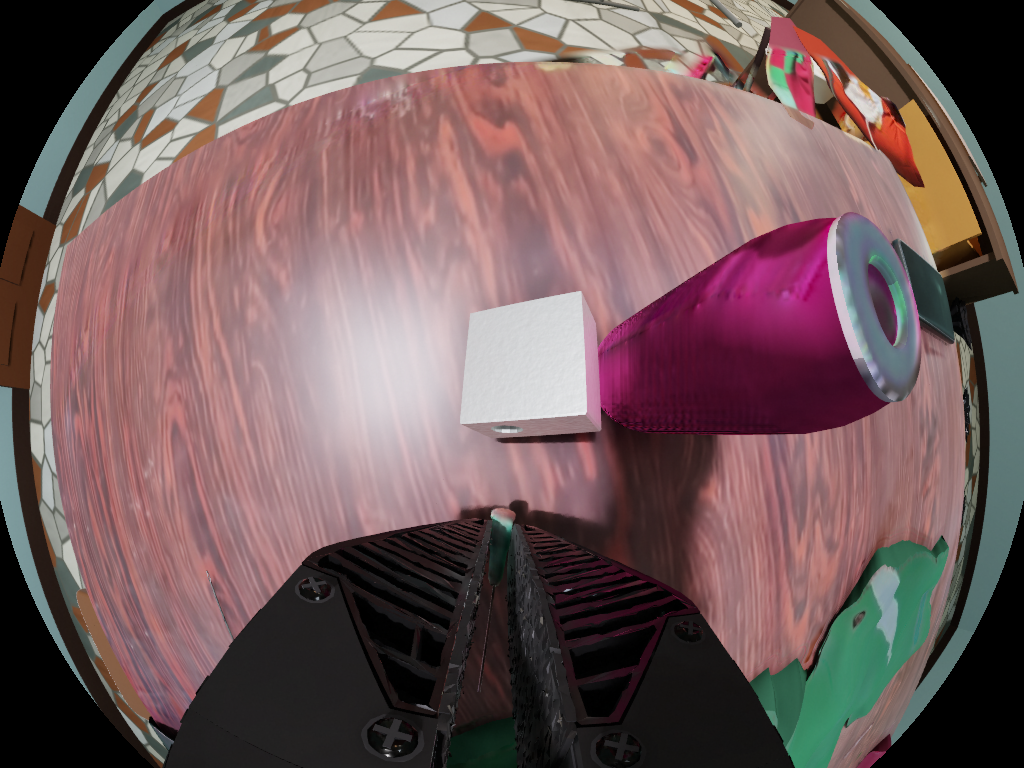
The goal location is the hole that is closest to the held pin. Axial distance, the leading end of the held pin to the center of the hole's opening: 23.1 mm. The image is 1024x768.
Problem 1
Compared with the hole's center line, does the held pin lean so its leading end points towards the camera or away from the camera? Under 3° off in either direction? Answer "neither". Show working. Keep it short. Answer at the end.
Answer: If it were straight, the held pin would be seen about 90° from end-on
It's seen about 64° from end-on
Its tail end leans 90 - 64 = 26° towards the camera, so its leading end points away from the camera
Final answer: Away

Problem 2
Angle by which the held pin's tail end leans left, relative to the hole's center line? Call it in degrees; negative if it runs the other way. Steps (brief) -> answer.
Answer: Leading end at x=503, y=513
30 mm back along its center line: x=489, y=618
If it were straight, that would be at x=499, y=616
The difference has a component of 8.3 px left
At about 3.88 px/mm, that's 8.3 / 3.88 = 2.1 mm
Its tail end leans asin(2.1 / 30) = 4° that way, so its leading end points right
Final answer: 4

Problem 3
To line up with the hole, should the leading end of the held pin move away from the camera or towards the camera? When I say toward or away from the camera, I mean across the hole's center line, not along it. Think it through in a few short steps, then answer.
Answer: Leading end at x=503, y=513, hole at x=507, y=429
Gap along the axis ≈ 23.1 mm
Pushed straight in, it lands at x=506, y=433
Its miss has a component of 4.3 px away from the camera
Scale that way ≈ 0.79 px/mm
Offset = 4.3 / 0.79 = 5.4 mm
Final answer: Towards
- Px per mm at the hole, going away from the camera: 0.8
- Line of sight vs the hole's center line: 77°
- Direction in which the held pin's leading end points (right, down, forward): [0.10, -0.68, 0.73]
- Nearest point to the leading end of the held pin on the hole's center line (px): x=503, y=513
